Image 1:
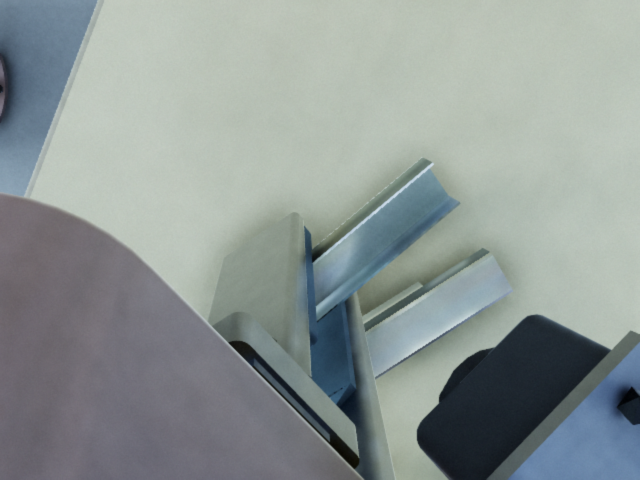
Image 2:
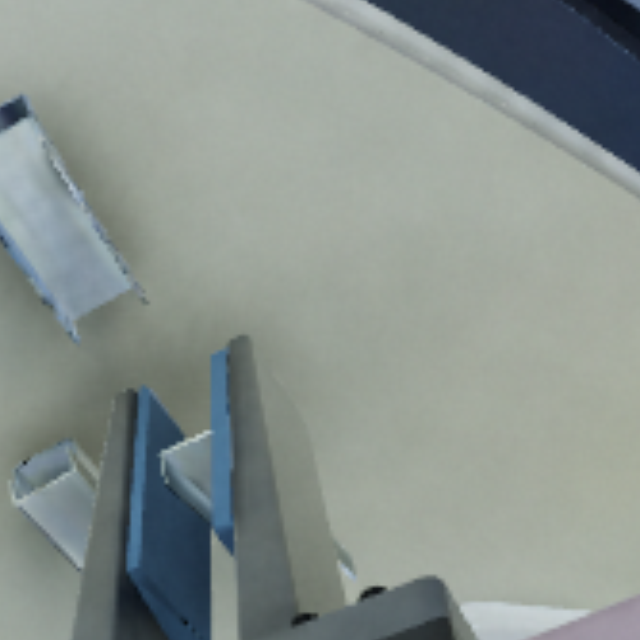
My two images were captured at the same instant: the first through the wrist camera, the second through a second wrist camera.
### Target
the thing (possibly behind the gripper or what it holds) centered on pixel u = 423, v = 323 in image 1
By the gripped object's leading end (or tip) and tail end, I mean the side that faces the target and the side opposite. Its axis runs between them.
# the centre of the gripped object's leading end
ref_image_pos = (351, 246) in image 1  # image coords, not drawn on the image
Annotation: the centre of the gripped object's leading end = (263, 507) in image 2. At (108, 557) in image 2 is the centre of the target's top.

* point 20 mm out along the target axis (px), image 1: (447, 349)
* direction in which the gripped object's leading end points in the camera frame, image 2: [-0.19, -0.81, 0.56]
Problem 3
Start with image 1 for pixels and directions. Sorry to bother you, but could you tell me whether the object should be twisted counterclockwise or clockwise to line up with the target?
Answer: Clockwise
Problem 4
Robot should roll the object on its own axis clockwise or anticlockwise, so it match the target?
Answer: clockwise
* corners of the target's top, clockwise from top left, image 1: (330, 354), (491, 251), (515, 292), (356, 393)
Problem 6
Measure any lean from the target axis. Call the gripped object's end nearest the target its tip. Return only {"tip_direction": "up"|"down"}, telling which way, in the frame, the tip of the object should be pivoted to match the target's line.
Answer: {"tip_direction": "down"}
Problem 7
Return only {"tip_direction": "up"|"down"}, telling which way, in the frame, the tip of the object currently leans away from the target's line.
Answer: {"tip_direction": "up"}
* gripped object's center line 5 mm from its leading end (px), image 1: (358, 253)
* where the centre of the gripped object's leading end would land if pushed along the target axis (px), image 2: (241, 462)
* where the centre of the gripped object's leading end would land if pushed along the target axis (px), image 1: (343, 237)
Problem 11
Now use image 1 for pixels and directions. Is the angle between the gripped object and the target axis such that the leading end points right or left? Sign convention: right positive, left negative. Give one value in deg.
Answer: -9
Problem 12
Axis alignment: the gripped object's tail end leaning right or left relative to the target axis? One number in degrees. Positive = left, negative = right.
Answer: -9
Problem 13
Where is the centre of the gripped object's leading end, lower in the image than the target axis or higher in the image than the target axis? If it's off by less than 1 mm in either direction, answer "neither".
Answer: higher
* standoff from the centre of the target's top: 11.5 mm
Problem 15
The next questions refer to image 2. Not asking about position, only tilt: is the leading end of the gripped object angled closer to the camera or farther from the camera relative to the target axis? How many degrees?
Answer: closer, 5°
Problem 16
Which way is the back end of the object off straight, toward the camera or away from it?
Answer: Away from the camera, by 5°.
